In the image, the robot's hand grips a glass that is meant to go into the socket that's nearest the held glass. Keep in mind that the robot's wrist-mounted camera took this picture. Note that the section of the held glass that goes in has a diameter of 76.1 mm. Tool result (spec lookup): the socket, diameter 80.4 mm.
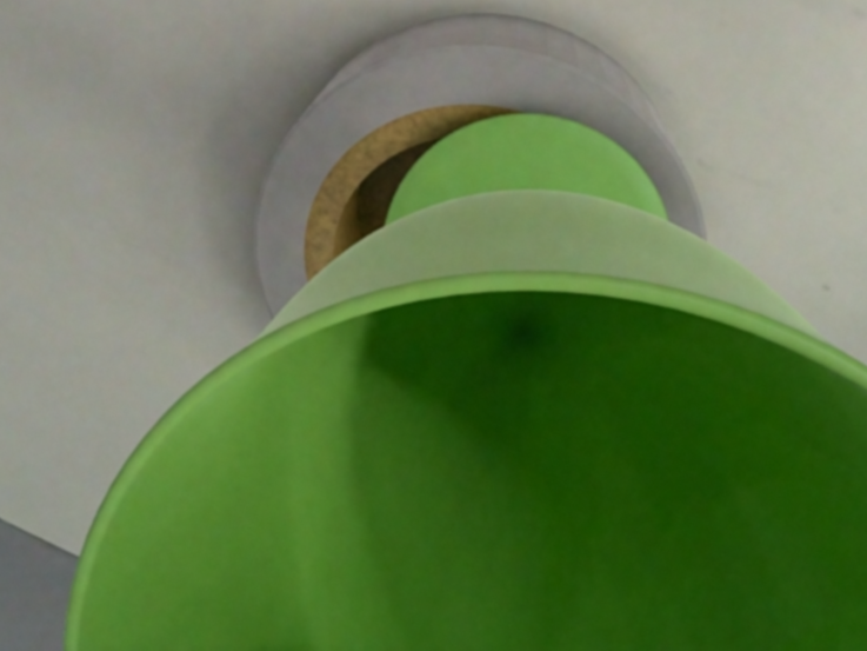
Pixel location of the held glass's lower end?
(522,254)
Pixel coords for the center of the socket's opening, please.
(469,268)
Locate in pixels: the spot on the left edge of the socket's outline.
(333,255)
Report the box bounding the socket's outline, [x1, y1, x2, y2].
[333, 136, 613, 385]
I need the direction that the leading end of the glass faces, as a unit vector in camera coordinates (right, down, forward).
[0.18, -0.18, 0.97]
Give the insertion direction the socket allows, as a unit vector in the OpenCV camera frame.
[0.18, -0.38, 0.91]
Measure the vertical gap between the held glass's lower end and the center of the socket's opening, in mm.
12
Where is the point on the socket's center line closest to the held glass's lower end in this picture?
(466,287)
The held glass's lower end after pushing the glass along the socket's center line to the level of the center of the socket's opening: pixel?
(523,236)
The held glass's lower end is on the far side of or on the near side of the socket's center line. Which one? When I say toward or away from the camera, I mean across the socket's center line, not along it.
Near side
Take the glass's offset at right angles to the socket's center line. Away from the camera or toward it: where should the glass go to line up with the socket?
Away from it
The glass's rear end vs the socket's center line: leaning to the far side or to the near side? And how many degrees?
12 degrees to the near side
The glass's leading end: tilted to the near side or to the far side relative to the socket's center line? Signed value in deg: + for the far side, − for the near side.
12
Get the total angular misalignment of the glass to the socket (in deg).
12
